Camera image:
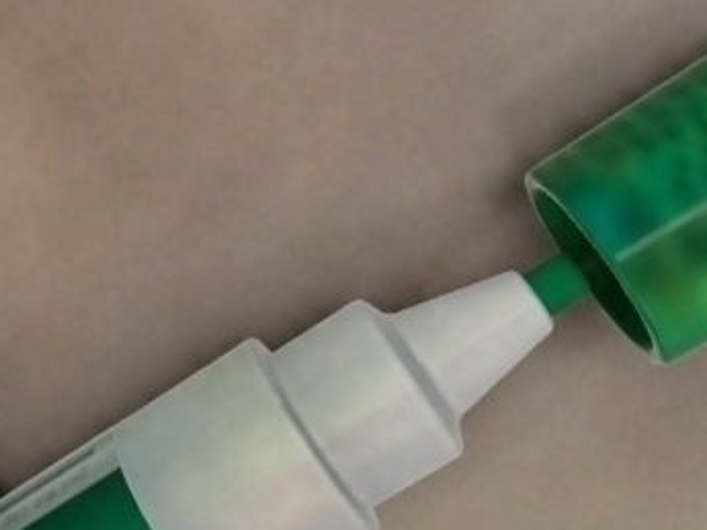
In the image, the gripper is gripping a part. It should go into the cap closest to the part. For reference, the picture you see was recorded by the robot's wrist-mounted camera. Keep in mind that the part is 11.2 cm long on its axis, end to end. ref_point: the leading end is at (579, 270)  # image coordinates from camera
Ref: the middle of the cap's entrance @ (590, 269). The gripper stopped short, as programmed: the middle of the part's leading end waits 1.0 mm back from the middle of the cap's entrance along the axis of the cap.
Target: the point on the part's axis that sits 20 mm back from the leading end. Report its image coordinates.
(337, 419)
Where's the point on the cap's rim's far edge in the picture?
(578, 276)
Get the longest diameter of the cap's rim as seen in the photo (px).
197
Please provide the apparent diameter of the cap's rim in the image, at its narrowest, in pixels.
28
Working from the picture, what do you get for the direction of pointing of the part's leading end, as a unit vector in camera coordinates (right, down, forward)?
[0.80, -0.55, -0.23]
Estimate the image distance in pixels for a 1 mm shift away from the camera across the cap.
2.0
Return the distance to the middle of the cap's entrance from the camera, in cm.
9.3 cm
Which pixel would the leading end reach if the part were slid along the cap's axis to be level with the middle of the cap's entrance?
(591, 263)
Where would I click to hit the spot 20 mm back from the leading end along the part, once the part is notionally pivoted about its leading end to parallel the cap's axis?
(336, 417)
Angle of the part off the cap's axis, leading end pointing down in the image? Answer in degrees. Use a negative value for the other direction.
-1
